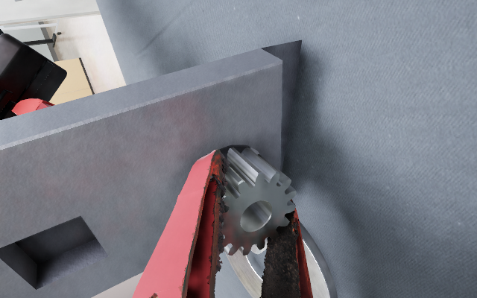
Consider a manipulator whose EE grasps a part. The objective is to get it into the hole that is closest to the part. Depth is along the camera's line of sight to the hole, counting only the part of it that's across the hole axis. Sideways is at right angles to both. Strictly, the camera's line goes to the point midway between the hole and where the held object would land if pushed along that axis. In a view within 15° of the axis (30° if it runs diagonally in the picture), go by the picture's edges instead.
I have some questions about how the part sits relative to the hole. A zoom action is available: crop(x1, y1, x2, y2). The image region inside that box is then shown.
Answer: crop(140, 110, 300, 270)
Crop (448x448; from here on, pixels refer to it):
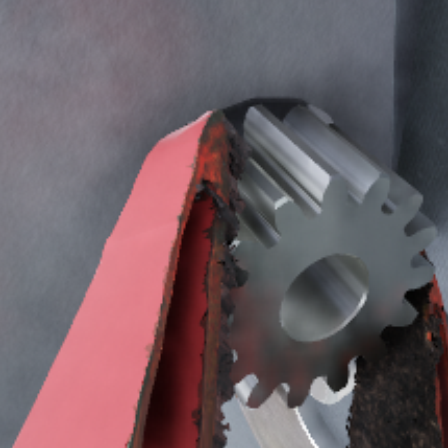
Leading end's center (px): [252, 213]
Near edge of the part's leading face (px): [193, 133]
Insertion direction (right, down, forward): [-0.47, -0.53, 0.70]
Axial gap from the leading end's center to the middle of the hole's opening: 4.0 mm
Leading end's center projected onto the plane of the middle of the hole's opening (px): [242, 199]
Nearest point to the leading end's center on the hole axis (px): [251, 213]
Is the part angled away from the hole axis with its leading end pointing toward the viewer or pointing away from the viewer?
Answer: Away
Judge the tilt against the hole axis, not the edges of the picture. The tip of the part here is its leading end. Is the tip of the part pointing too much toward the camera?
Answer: No
